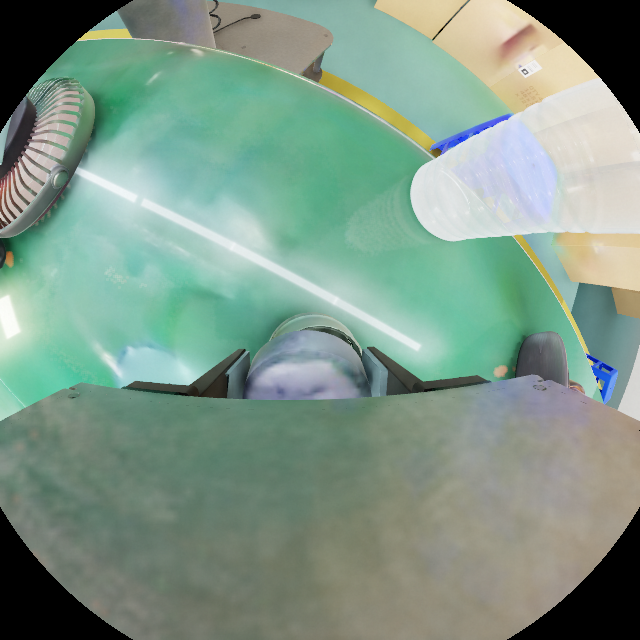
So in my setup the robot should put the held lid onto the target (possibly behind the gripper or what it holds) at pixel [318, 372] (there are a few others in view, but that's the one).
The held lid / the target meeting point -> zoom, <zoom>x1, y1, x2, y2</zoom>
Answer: <zoom>200, 230, 450, 480</zoom>
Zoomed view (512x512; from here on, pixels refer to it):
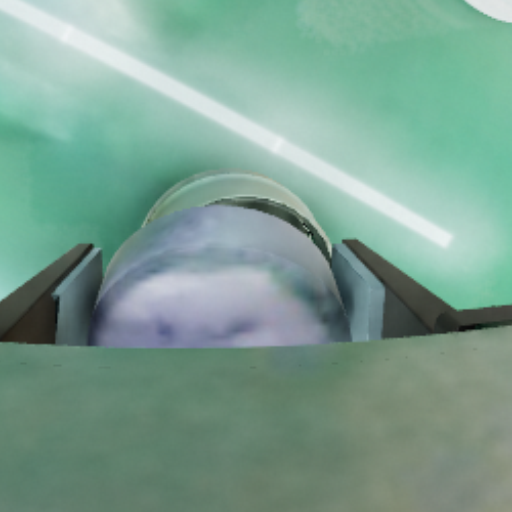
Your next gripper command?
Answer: Swing the held lid's rear end 11° to the right and 11° nearer to the camera, pivoting on its leading end. Shift the held lid 7.8 mm to the right and 2.7 mm further from the camera. Then push it straight on.
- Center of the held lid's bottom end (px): [218, 311]
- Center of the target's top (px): [241, 291]
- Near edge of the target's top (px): [208, 197]
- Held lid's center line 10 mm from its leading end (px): [219, 336]
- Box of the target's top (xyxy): [140, 192, 338, 377]
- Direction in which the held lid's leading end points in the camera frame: [-0.05, -0.42, 0.91]
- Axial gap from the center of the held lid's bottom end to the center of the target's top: 12.8 mm
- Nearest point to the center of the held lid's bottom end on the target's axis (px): [249, 309]
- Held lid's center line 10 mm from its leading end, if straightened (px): [223, 327]
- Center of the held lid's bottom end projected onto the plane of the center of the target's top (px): [213, 292]
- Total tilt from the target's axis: 16°
